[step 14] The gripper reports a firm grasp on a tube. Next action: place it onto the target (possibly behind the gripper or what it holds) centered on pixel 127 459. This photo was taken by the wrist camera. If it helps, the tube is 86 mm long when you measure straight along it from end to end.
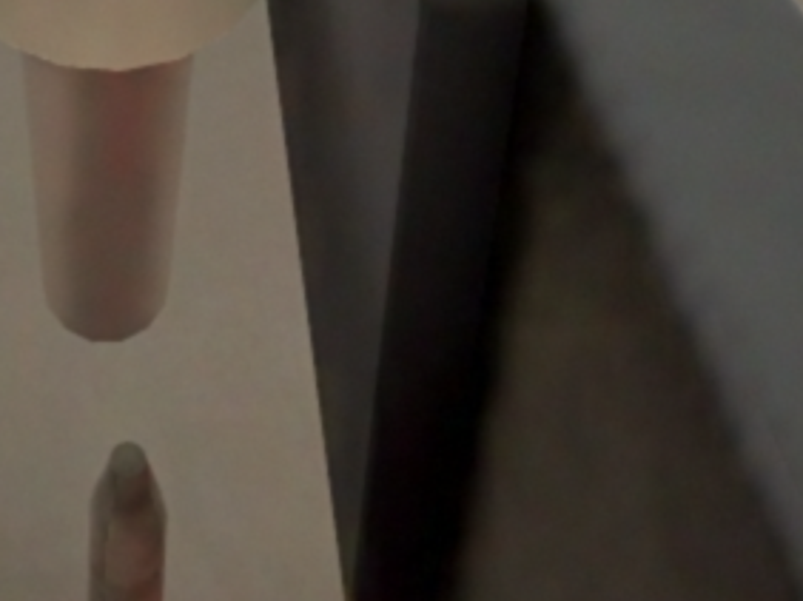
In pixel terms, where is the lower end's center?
[106, 277]
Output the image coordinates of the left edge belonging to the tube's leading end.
[41, 276]
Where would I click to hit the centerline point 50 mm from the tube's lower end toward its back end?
[108, 31]
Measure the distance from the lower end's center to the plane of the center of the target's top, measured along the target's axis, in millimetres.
31 mm
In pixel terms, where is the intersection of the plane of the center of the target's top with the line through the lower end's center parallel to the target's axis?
[106, 440]
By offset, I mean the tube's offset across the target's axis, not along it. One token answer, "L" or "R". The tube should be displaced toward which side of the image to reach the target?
R
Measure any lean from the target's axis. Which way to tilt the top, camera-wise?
Away from the camera.
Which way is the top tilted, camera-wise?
Toward the camera.
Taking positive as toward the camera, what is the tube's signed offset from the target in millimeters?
-2 mm
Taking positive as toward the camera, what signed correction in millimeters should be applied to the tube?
+2 mm
